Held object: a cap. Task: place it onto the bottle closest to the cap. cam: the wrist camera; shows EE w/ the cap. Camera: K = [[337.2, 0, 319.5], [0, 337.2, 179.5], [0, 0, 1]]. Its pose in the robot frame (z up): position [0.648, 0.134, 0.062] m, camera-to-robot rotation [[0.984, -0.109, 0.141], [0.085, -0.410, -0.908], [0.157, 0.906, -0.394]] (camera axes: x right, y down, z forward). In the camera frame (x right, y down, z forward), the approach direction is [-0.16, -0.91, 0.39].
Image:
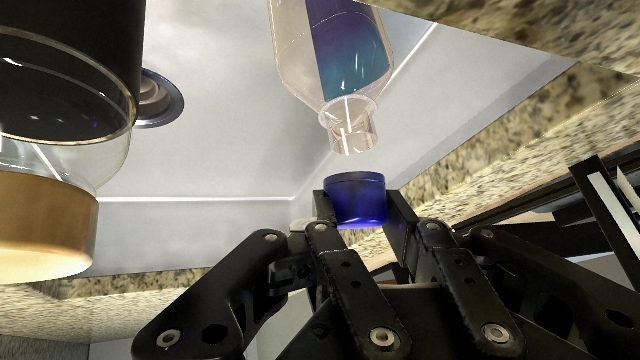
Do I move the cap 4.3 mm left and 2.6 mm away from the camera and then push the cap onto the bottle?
No. That move goes the wrong way. Swing the cap's rear end 8 degrees right and 8 degrees toward the camera, pivoting on its leading end. Shift the cap 4.3 mm right and 2.6 mm away from the camera. Then slide it straight on.
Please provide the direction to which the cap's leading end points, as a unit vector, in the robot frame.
[0.10, 0.18, -0.98]
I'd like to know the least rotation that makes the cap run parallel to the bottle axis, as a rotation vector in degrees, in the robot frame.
[-10, 6, 0]
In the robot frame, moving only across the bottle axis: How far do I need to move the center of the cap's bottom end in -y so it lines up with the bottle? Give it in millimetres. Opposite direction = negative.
1.3
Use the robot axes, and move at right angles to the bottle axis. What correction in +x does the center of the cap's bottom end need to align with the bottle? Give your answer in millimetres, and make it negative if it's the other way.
4.9
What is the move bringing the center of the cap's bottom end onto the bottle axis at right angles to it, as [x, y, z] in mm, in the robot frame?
[4.9, -1.3, 0.0]
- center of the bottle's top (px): [354, 144]
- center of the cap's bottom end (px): [353, 179]
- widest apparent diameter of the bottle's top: 48 px
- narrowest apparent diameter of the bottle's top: 23 px
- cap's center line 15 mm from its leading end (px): [355, 208]
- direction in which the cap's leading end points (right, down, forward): [-0.04, -0.97, 0.24]
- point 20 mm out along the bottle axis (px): [362, 178]
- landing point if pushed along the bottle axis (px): [345, 143]
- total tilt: 12 degrees
